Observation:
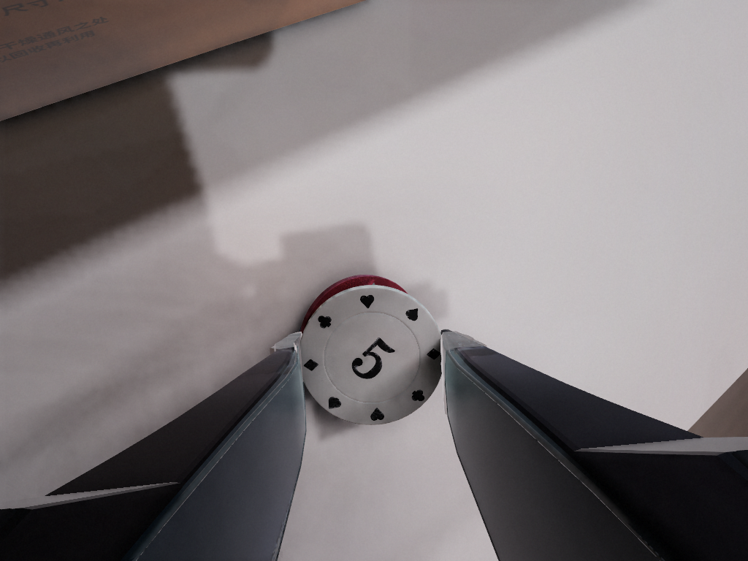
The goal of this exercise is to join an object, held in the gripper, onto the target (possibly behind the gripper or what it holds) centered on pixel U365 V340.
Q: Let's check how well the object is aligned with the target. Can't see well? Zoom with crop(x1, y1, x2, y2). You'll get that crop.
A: crop(170, 180, 460, 470)
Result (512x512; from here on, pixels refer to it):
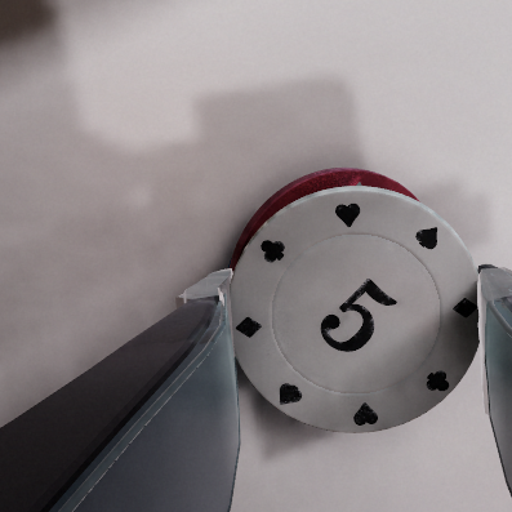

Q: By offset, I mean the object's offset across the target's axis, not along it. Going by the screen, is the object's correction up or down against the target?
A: The correction is up on the screen.
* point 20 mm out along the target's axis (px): (400, 324)
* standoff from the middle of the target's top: 9.8 mm
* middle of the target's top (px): (344, 283)

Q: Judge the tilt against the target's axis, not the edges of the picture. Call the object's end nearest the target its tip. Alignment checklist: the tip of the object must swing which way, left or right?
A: left

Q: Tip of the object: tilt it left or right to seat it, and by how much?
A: Left by 24°
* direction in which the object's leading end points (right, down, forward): [-0.02, -0.18, 0.98]
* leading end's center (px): (355, 308)
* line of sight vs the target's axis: 30°
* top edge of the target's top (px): (344, 168)

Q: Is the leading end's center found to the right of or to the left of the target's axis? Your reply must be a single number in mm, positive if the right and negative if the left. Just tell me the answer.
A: -2.4

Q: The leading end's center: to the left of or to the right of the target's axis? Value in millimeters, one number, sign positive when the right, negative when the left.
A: -2.4

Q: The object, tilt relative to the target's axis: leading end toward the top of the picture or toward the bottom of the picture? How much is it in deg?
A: up, 1°

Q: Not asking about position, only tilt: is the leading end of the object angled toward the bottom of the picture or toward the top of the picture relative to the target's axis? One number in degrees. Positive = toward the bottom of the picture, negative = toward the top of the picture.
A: -1
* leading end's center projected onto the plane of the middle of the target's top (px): (331, 289)
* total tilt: 24°
